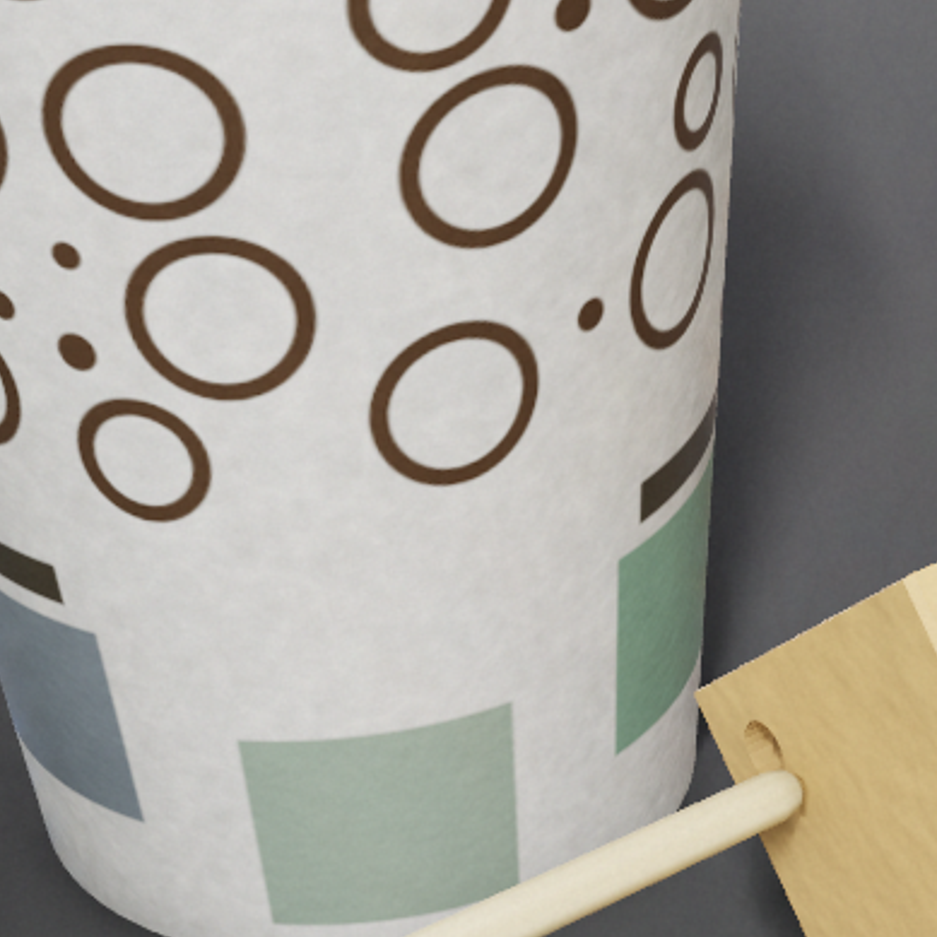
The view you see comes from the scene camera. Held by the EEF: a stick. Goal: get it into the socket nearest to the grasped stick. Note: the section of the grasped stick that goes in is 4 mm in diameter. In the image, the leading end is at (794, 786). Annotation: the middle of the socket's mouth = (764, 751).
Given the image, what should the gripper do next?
Shift the stick 3.2 mm up in the image and 2.4 mm away from the camera. Then slide it straight in.
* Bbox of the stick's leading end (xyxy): [780, 763, 809, 809]
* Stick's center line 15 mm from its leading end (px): (620, 868)
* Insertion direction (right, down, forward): [0.85, -0.35, 0.39]
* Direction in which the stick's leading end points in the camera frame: [0.86, -0.37, 0.36]
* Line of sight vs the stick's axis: 63°
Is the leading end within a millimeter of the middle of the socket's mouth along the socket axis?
Yes
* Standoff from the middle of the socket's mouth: 0.3 mm
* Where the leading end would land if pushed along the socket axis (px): (798, 785)
